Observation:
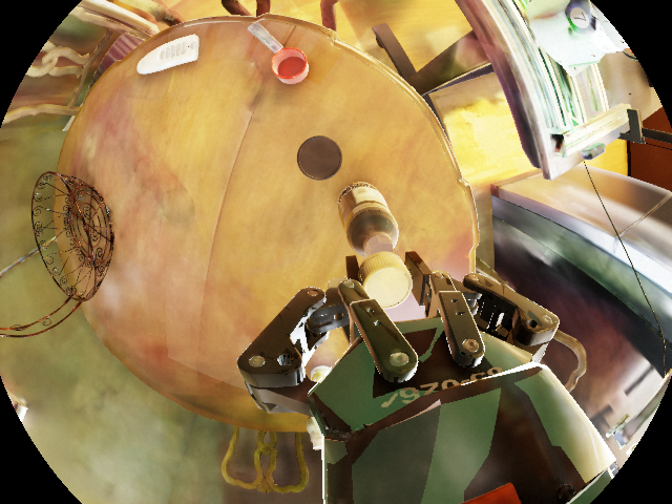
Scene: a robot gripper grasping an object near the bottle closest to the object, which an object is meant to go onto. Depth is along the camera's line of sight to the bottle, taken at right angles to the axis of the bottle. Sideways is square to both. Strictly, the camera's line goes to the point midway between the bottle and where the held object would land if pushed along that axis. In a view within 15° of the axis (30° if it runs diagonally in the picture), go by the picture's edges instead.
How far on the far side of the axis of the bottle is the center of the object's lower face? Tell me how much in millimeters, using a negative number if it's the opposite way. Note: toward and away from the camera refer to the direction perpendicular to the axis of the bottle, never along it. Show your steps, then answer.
Leading end at (381, 274), bottle at (383, 256)
Gap along the axis ≈ 37.5 mm
Pushed straight on, it lands at (373, 251)
Its miss has a component of 8.5 px closer to the camera
Scale that way ≈ 1.09 px/mm
Offset = 8.5 / 1.09 = 7.8 mm
Answer: -7.8
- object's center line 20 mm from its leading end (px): (388, 289)
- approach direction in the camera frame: [-0.02, -0.41, 0.91]
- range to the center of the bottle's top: 20.5 cm
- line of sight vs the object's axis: 31°
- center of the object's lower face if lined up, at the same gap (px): (393, 279)
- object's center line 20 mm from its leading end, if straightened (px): (387, 290)
